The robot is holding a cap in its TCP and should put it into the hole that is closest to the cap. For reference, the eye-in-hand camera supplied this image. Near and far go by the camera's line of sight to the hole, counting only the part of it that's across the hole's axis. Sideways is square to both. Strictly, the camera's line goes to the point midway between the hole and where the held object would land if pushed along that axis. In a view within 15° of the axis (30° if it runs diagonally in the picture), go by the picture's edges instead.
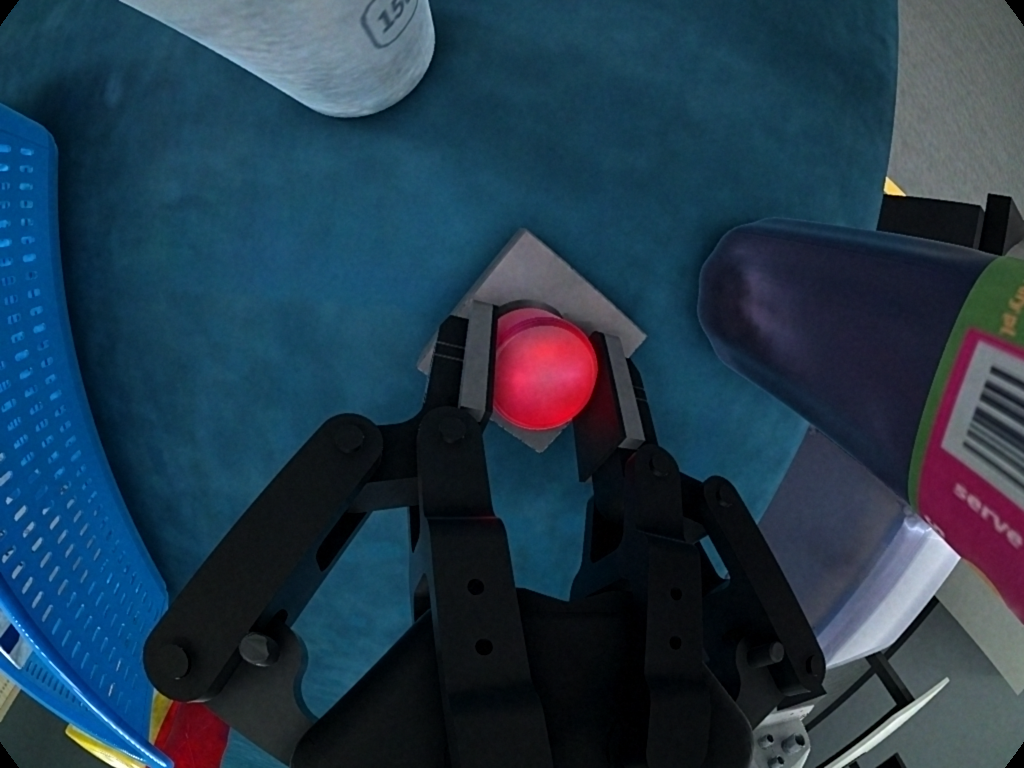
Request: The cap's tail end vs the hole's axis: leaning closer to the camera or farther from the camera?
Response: Closer
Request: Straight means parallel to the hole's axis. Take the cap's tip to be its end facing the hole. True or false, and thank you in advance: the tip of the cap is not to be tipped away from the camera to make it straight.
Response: True
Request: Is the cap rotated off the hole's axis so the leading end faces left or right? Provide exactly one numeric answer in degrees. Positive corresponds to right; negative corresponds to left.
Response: -6
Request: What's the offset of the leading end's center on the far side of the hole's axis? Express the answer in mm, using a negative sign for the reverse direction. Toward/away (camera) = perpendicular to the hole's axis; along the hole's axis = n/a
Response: 0
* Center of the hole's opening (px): (524,349)
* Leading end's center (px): (528,358)
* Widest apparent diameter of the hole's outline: 101 px
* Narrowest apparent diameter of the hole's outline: 95 px
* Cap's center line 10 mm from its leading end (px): (536,367)
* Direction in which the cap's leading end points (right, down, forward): [-0.17, -0.29, 0.94]
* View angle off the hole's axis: 19°
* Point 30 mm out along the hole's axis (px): (538,385)
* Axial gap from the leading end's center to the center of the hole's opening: 10 mm
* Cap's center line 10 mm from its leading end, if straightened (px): (532,370)
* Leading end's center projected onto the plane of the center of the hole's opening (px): (524,349)
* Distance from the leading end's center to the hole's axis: 0 mm
